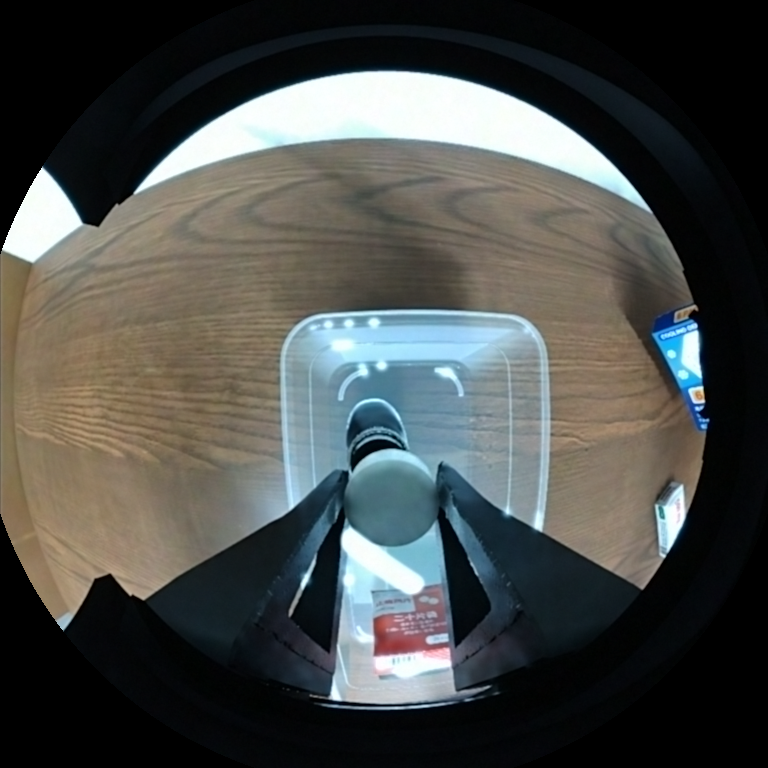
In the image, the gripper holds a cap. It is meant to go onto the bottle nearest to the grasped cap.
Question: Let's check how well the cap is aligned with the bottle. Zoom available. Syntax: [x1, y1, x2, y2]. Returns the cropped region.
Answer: [320, 420, 470, 570]
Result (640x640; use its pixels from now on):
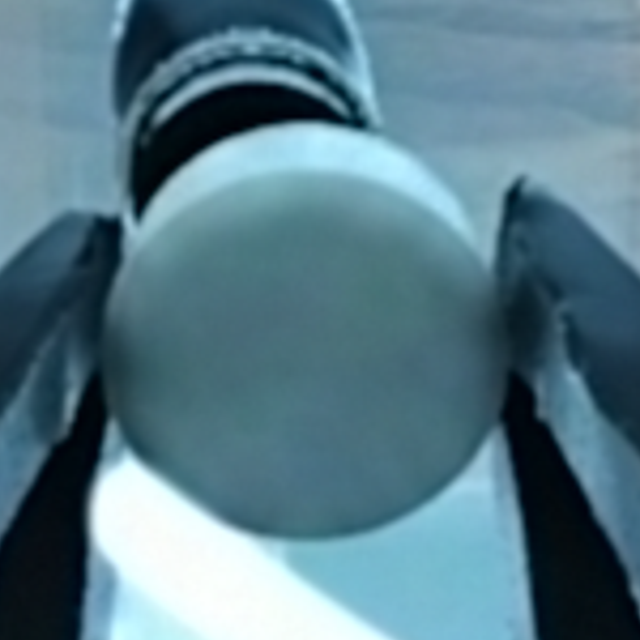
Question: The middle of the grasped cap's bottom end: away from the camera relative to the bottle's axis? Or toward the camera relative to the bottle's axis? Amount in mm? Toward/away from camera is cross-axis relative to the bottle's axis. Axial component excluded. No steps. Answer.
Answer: away, 3.5 mm
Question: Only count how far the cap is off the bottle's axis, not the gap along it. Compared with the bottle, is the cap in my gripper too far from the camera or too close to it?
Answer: It's too far from the camera.
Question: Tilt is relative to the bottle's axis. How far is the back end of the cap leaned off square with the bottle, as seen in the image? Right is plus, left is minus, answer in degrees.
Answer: -4°
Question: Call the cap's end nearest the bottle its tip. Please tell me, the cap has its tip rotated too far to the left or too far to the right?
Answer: Too far to the right.
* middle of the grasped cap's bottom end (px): [305, 301]
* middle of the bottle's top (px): [255, 202]
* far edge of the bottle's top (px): [277, 317]
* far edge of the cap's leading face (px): [334, 459]
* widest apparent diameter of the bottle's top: 252 px
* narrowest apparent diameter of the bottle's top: 237 px
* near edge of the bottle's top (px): [233, 80]
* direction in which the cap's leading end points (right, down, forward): [0.03, 0.05, 1.00]
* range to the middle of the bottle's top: 11.7 cm
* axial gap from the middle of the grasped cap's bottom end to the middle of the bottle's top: 20.6 mm
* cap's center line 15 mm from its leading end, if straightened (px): [321, 372]
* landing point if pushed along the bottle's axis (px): [289, 231]
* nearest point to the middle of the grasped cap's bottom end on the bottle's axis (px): [264, 267]
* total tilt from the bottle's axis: 4 degrees
